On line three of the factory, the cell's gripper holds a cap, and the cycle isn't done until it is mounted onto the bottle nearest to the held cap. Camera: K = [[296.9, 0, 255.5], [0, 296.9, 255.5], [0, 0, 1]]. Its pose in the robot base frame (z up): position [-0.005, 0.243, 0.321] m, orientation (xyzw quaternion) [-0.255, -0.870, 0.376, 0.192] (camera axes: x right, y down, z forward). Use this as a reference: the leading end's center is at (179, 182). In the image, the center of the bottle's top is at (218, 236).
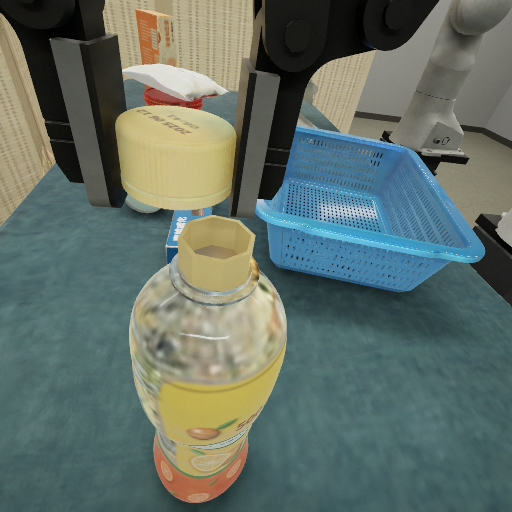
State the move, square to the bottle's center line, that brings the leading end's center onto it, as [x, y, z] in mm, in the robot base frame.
[-9.0, 8.7, 0.0]

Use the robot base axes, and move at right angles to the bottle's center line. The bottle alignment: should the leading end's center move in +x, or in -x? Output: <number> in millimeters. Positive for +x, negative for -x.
-9

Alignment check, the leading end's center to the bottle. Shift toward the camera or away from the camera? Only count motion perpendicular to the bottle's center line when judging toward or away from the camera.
toward

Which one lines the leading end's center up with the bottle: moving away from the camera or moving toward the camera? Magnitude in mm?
3 mm toward

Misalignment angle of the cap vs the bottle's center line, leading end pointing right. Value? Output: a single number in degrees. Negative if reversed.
-0.7

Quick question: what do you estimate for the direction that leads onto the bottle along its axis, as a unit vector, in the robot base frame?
[0.00, 0.00, -1.00]

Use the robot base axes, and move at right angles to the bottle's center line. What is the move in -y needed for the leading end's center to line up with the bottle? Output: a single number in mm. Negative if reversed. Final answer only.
-9

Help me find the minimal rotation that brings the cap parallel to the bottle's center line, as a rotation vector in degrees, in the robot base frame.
[0, 1, 0]
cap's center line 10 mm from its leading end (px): (178, 148)
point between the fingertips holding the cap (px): (179, 178)
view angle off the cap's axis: 62.5°
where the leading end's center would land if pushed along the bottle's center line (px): (180, 229)
